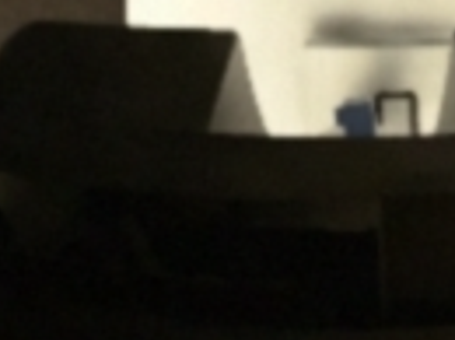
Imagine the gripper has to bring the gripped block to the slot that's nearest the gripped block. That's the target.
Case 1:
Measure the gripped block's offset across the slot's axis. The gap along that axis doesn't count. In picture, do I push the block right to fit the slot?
Yes
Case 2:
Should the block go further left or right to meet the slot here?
right
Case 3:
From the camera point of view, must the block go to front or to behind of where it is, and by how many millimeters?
To behind, 2 mm
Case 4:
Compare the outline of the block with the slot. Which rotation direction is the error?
Counterclockwise
